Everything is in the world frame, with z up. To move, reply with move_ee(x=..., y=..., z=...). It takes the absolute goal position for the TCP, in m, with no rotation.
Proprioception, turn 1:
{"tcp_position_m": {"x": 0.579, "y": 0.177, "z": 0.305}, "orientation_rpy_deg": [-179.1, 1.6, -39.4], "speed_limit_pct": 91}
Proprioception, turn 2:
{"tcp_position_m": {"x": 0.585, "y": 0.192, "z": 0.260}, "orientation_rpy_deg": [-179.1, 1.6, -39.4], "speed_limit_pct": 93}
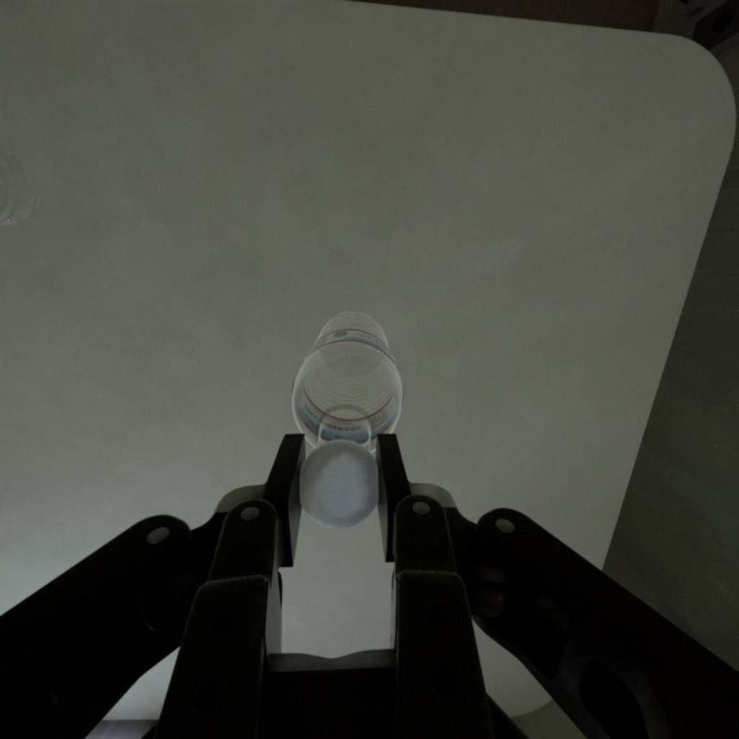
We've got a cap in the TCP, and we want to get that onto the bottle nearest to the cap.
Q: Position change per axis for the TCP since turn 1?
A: {"x": 0.006, "y": 0.015, "z": -0.045}

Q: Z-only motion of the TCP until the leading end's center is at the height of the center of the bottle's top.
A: move_ee(x=0.585, y=0.192, z=0.235)

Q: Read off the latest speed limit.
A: 93%

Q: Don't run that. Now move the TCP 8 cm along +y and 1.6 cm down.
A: move_ee(x=0.585, y=0.272, z=0.244)
